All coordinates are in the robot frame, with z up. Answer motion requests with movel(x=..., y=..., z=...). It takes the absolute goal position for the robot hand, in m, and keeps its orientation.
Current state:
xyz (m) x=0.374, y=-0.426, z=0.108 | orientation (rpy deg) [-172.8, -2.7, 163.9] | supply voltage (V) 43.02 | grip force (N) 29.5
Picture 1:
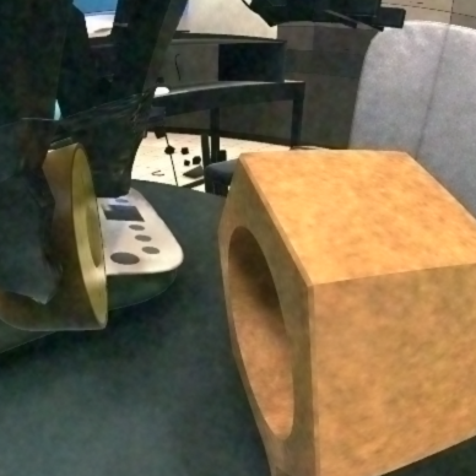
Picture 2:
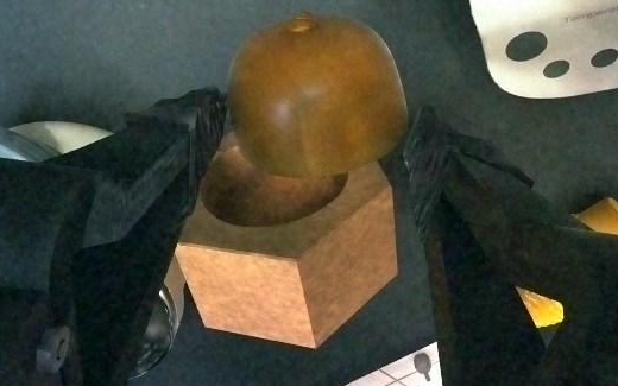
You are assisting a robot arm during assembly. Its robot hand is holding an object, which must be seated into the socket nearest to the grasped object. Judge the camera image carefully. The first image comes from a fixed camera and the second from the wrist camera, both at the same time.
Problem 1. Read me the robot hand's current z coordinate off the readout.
0.108
